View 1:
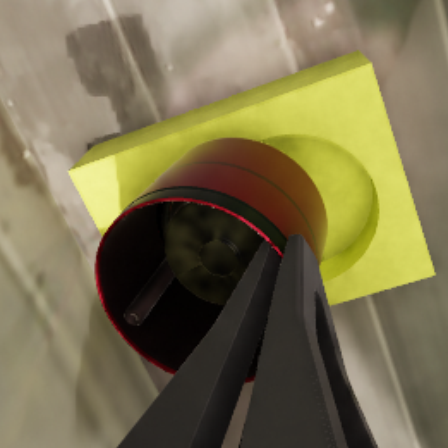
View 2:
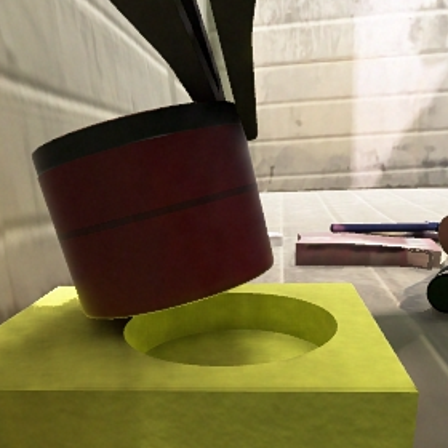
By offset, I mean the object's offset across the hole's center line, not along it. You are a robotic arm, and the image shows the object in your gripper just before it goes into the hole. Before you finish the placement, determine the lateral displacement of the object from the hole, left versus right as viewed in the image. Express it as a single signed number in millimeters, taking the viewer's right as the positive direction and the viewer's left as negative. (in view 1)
-20.1 mm

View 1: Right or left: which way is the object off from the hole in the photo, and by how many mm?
Left, 20.1 mm

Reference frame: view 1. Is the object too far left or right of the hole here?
left

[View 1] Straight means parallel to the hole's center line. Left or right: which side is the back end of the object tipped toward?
Left

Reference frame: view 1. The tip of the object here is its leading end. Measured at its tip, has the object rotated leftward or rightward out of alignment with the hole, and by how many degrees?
Rightward, 12.6°

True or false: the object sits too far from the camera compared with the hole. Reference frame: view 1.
False

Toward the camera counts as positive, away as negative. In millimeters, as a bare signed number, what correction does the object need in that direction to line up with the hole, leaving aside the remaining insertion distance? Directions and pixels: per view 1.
-2.8

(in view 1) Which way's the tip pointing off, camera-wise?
Toward the camera.

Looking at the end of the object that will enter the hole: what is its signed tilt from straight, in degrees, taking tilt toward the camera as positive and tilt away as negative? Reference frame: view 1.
1.9°

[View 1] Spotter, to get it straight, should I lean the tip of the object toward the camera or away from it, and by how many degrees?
Away from the camera, 1.9°
